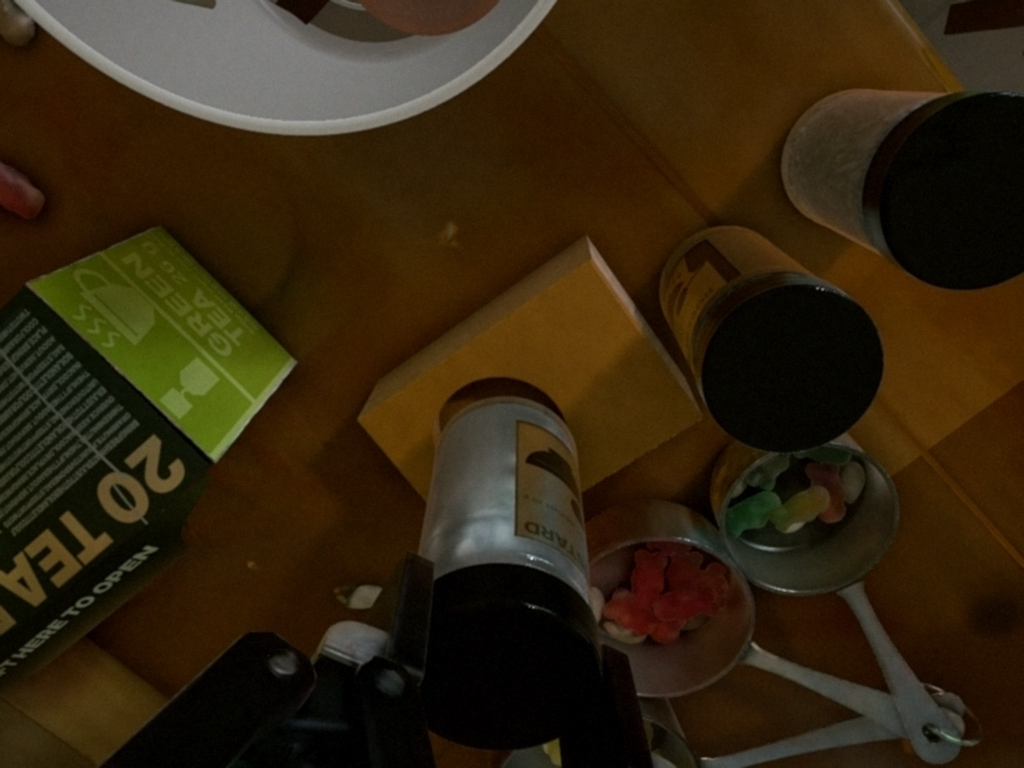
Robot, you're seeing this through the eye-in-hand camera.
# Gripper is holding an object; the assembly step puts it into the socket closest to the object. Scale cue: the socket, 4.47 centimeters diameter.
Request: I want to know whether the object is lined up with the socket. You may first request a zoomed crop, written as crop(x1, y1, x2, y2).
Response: crop(230, 240, 710, 720)
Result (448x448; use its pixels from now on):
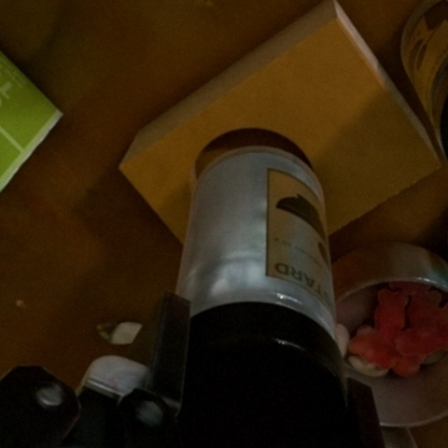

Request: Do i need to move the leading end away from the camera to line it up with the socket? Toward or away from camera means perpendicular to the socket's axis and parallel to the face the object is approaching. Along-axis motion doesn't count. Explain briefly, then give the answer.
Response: Leading end at (258, 200), socket at (252, 186)
Gap along the axis ≈ 15.7 mm
Pushed straight in, it lands at (260, 181)
Its miss has a component of 6.4 px toward the camera
Scale that way ≈ 2.58 px/mm
Offset = 6.4 / 2.58 = 2.5 mm
Answer: yes

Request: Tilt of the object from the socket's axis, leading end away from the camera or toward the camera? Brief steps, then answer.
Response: If it were straight, the object would be seen about 26° from end-on
It's seen about 33° from end-on
Its tail end leans 33 - 26 = 7° away from the camera, so its leading end points toward the camera
Answer: toward
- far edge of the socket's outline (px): (246, 242)
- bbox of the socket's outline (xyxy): [189, 127, 315, 242]
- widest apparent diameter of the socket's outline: 126 px
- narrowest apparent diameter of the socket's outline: 114 px
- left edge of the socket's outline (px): (189, 179)
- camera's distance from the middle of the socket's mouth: 26.8 cm
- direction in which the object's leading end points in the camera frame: [0.01, -0.46, 0.89]
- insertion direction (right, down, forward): [0.04, -0.35, 0.93]
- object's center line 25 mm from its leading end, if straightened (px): (254, 236)
